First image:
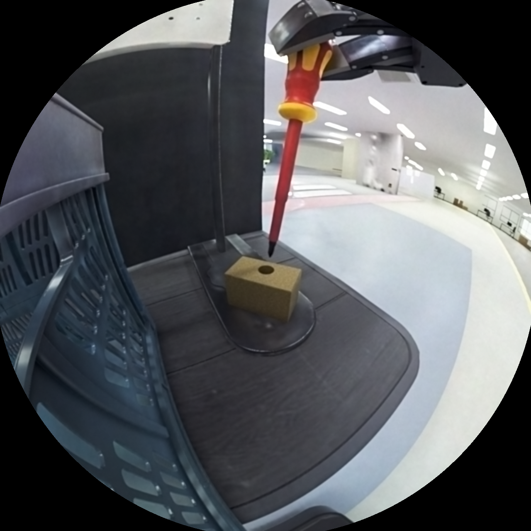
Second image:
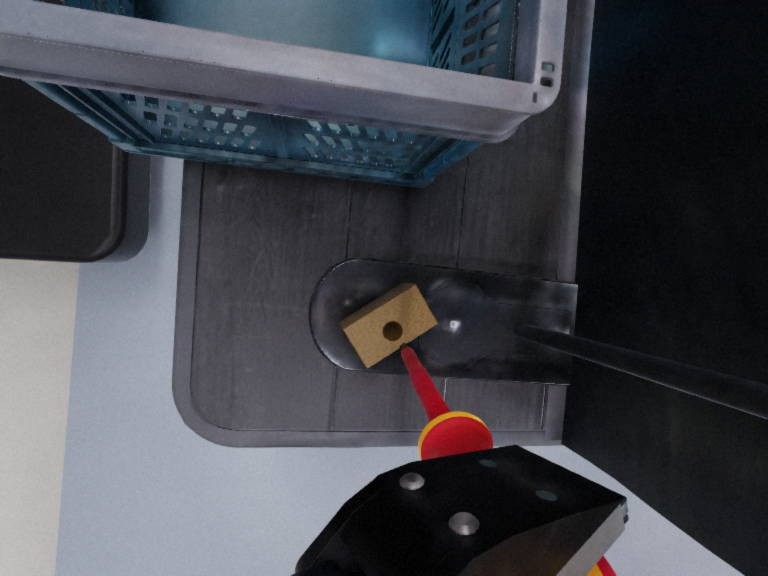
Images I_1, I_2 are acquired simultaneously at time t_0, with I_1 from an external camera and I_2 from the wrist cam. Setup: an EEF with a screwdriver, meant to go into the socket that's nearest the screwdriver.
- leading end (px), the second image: (402, 344)
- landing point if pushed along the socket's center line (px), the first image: (269, 264)

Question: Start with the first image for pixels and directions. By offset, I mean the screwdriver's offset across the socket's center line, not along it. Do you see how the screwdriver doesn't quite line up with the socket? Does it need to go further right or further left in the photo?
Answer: It needs to go further left.

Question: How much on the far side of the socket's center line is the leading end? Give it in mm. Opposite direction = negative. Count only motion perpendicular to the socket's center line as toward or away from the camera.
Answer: 8.4

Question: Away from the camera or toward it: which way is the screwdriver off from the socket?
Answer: away
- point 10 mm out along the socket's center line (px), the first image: (266, 258)

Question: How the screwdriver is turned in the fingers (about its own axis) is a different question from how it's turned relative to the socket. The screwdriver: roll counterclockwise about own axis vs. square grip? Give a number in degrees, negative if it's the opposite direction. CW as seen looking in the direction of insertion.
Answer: 22.8
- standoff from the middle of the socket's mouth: 6.3 mm
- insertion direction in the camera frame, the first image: [-0.01, 0.84, 0.54]

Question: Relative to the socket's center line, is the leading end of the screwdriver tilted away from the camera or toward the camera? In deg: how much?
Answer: toward, 1.8 degrees

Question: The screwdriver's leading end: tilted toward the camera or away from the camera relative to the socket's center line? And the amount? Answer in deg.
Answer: toward, 1.8 degrees
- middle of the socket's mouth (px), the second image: (392, 331)
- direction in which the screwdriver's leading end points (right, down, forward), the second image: [-0.12, -0.19, 0.97]
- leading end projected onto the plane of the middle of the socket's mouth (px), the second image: (400, 342)
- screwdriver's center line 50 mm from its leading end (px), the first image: (282, 194)
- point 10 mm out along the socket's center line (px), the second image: (396, 333)
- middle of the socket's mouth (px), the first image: (266, 269)
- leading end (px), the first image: (269, 257)
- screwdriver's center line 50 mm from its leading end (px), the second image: (419, 377)

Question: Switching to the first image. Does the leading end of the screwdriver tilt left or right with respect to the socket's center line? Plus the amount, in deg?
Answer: left, 9.1 degrees

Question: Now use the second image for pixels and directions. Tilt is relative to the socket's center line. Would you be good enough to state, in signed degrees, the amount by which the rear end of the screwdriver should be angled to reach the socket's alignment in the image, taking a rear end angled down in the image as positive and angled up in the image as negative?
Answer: -8.3°

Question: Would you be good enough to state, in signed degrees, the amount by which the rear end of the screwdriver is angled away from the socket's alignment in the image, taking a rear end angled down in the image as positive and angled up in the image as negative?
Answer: +8.3°
